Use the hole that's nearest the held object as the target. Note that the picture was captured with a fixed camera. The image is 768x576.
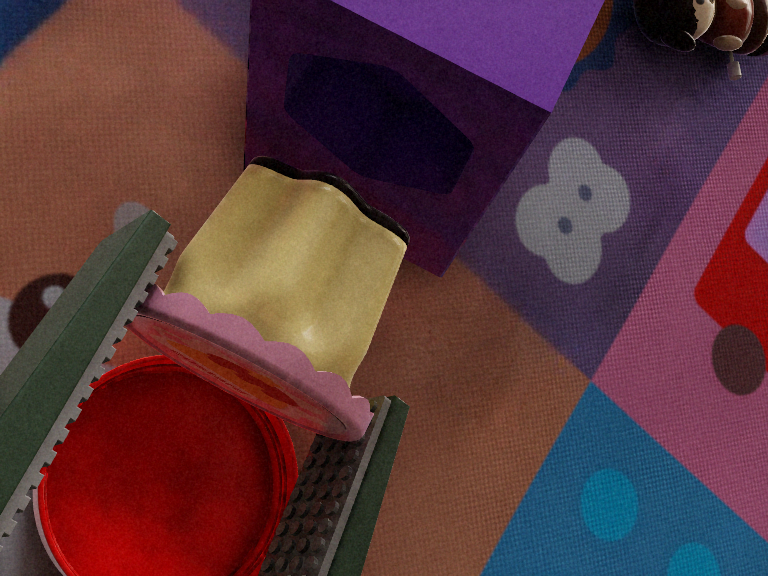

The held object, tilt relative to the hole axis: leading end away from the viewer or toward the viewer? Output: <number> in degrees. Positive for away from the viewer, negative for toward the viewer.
-4
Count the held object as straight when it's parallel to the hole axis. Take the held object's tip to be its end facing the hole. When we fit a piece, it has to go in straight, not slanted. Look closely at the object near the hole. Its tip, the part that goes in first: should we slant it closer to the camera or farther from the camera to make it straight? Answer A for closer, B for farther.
B
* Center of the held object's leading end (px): (330, 208)
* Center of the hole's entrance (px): (374, 127)
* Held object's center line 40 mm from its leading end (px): (243, 367)
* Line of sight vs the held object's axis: 70 degrees
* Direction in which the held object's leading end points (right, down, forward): [0.44, -0.85, 0.29]
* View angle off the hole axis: 61 degrees
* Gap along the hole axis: 23 mm
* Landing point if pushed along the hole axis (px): (376, 127)
